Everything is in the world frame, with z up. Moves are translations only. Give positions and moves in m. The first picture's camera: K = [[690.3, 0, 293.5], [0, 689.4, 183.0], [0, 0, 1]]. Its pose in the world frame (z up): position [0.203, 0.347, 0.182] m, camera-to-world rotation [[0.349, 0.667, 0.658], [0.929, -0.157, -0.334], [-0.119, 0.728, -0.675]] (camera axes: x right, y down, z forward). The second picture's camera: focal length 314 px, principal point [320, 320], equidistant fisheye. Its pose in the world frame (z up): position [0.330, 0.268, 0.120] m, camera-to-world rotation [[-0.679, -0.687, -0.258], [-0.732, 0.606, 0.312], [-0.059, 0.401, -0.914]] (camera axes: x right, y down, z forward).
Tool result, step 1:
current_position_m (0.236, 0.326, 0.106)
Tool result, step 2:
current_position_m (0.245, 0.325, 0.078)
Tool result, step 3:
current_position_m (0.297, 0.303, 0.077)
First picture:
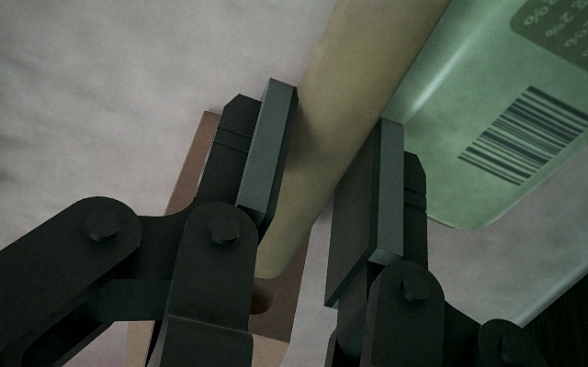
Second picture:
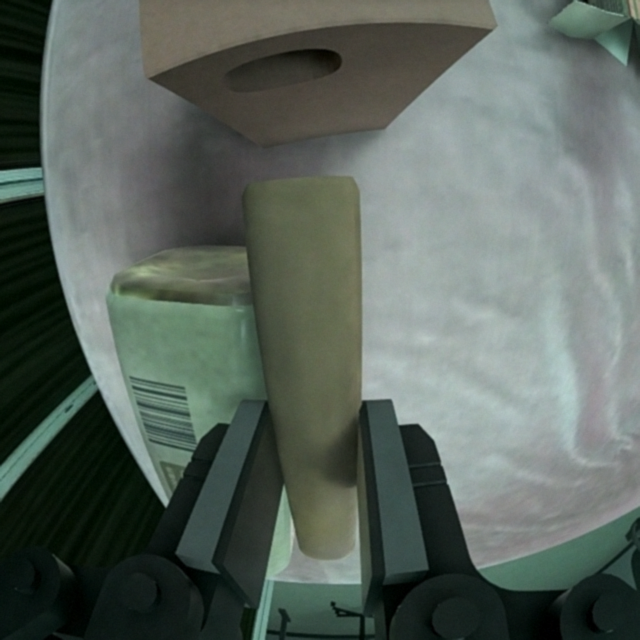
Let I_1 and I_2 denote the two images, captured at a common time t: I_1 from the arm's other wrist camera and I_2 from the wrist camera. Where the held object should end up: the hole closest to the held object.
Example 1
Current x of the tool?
0.297 m
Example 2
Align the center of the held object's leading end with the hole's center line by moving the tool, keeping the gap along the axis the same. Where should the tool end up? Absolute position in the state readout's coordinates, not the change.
(0.297, 0.303, 0.077)
